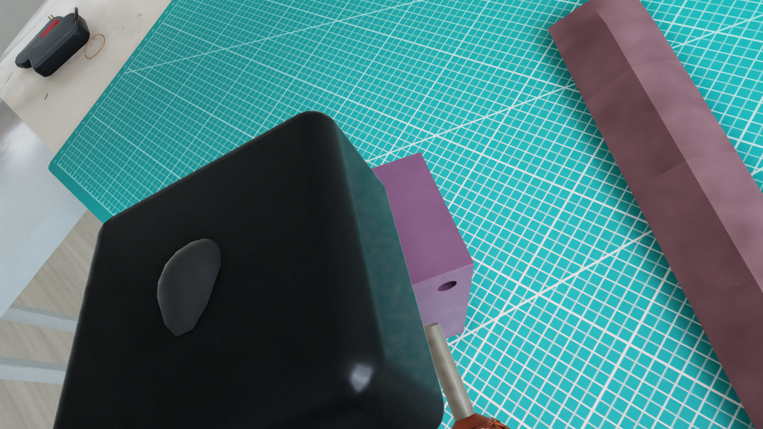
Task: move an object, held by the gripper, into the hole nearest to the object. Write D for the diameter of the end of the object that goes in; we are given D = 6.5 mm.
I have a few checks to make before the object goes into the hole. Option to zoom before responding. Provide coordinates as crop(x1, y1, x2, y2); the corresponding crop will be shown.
crop(310, 249, 490, 429)
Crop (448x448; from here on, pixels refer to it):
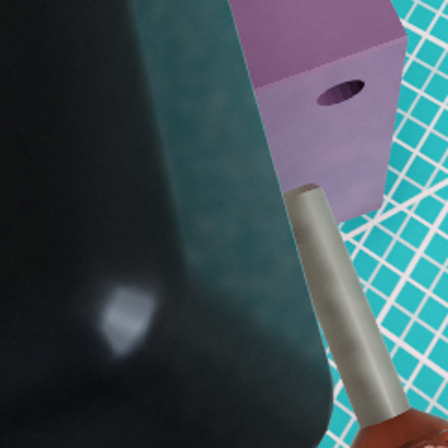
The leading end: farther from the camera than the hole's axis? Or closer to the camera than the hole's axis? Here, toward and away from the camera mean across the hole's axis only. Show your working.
Leading end at (294, 190), hole at (340, 93)
Gap along the axis ≈ 13.8 mm
Pushed straight in, it lands at (256, 94)
Its miss has a component of 30.3 px closer to the camera
Scale that way ≈ 2.62 px/mm
Offset = 30.3 / 2.62 = 11.6 mm
=> closer
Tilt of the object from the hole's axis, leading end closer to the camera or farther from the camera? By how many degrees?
13° closer
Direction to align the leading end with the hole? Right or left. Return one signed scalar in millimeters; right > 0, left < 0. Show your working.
Leading end at (294, 190), hole at (340, 93)
Gap along the axis ≈ 13.8 mm
Pushed straight in, it lands at (256, 94)
Its miss has a component of 78.0 px left
Scale that way ≈ 7.35 px/mm
Offset = 78.0 / 7.35 = 10.6 mm
=> 10.6
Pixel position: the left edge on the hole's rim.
(316, 102)
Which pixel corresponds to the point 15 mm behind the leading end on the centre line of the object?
(341, 306)
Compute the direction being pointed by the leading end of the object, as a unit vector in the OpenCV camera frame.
[-0.35, -0.89, 0.30]
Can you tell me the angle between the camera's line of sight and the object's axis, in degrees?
86
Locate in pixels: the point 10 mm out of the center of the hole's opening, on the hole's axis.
(368, 157)
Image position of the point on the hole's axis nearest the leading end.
(380, 183)
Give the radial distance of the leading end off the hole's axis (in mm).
15.7
